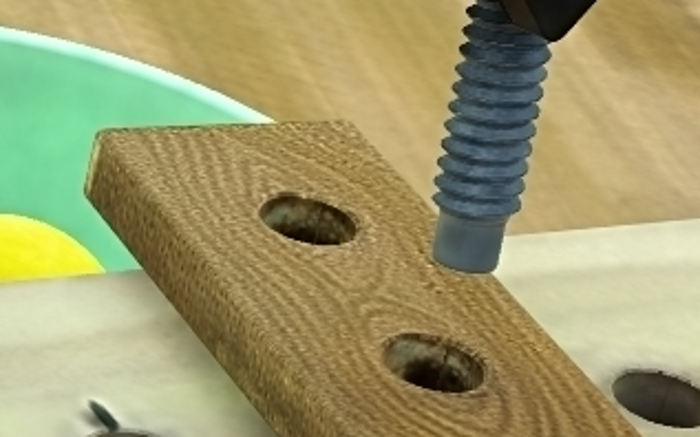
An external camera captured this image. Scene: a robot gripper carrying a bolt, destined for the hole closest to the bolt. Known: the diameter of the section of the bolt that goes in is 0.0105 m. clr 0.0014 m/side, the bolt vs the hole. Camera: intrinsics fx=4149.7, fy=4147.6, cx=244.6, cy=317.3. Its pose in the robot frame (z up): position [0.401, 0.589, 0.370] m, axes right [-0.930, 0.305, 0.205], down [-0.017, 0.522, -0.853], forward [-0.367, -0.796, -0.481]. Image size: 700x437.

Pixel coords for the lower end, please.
[463, 263]
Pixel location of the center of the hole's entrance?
[433, 362]
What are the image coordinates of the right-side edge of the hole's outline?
[485, 376]
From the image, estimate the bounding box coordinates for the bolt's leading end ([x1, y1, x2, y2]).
[430, 251, 496, 275]
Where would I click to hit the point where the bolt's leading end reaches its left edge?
[430, 256]
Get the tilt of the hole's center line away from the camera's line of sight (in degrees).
61°
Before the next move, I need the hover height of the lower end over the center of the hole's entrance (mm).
15.5 mm
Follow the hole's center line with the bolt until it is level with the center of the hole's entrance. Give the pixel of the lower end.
[435, 369]
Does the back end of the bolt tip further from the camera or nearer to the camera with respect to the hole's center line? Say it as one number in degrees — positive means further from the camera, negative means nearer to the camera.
10
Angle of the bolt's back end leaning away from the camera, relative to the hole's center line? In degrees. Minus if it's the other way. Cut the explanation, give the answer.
10
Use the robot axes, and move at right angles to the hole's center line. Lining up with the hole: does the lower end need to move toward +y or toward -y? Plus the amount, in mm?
-y, 1.7 mm
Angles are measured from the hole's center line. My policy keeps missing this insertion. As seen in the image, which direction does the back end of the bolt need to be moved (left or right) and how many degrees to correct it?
Right, 4 degrees
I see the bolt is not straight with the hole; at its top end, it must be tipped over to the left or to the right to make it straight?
It must be tipped to the right.
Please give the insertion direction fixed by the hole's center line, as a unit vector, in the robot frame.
[0.00, 0.00, -1.00]
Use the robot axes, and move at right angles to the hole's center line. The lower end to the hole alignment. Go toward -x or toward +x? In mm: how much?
-x, 0.4 mm
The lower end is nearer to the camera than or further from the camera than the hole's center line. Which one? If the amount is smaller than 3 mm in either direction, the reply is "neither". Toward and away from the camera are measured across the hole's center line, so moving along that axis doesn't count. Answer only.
neither
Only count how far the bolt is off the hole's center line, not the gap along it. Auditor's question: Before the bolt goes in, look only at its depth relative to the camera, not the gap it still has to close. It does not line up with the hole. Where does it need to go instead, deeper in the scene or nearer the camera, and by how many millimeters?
Deeper in the scene, 1.7 mm
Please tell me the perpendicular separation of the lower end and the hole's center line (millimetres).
1.7 mm
